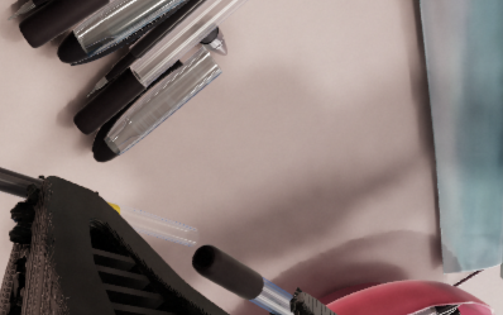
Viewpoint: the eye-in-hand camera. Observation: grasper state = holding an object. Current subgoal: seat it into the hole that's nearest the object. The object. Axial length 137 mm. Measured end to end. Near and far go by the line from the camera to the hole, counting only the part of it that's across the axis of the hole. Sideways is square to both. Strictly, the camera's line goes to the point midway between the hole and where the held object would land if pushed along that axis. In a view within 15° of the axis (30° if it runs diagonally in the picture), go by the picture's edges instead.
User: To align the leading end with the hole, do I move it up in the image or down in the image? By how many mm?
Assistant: Down, 3.5 mm
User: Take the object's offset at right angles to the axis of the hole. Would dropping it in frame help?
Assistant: Yes
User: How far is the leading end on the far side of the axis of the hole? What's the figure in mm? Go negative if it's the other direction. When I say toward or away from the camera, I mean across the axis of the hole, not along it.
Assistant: 5.8
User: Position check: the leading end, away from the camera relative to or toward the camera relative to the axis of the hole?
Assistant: Away
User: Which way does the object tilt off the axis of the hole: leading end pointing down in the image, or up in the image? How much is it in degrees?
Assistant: Up, 10 degrees
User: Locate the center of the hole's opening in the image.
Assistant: (203, 258)
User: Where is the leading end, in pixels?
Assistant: (192, 237)
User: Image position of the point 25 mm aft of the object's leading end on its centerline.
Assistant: (131, 218)
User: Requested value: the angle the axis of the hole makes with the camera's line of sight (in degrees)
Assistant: 42 degrees
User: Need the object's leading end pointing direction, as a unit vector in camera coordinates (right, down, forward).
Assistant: [0.66, 0.18, 0.73]
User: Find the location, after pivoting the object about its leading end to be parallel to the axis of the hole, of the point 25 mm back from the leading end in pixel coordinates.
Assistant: (136, 201)
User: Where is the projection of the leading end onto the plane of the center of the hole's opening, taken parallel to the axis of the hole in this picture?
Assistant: (197, 240)
